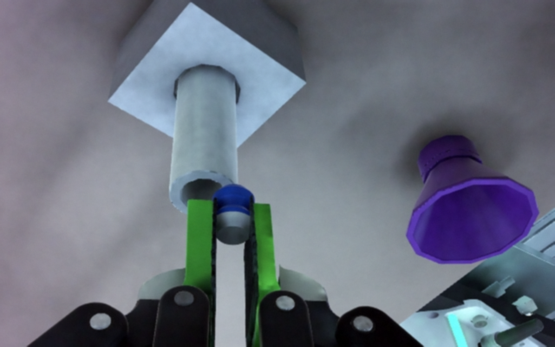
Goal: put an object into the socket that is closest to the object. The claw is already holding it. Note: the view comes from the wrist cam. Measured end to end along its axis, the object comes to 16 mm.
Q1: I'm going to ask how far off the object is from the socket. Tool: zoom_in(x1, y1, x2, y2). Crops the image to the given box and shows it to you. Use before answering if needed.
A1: zoom_in(140, 120, 320, 300)
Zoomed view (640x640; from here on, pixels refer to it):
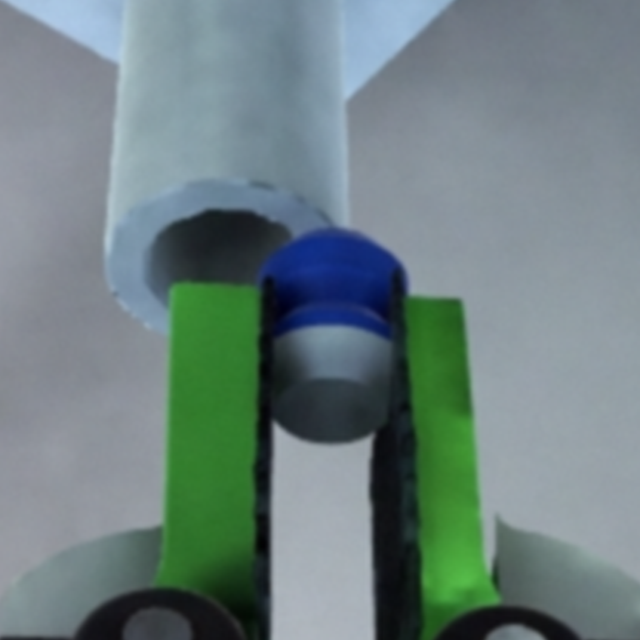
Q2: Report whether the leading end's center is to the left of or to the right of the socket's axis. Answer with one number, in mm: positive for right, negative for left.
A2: +9.4
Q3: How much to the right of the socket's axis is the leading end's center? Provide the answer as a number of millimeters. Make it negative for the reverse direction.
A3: +9.4
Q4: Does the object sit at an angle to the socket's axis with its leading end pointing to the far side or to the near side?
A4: near side
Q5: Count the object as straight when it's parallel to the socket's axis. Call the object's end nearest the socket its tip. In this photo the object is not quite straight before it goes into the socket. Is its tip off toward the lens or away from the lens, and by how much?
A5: Toward the lens, 4°
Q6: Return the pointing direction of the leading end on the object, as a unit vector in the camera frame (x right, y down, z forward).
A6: [-0.03, -0.75, 0.66]
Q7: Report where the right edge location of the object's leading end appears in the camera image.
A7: x=400, y=264
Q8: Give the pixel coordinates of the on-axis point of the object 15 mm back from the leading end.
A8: x=330, y=401
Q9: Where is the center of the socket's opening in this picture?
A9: x=227, y=268
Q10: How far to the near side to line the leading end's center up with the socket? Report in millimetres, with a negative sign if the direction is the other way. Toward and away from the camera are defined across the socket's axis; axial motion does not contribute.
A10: -5.4
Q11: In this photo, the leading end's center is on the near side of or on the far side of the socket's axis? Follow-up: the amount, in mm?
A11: near side, 5.4 mm
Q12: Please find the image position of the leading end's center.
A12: x=333, y=262
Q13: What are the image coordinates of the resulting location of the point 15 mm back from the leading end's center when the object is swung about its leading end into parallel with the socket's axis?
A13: x=336, y=394
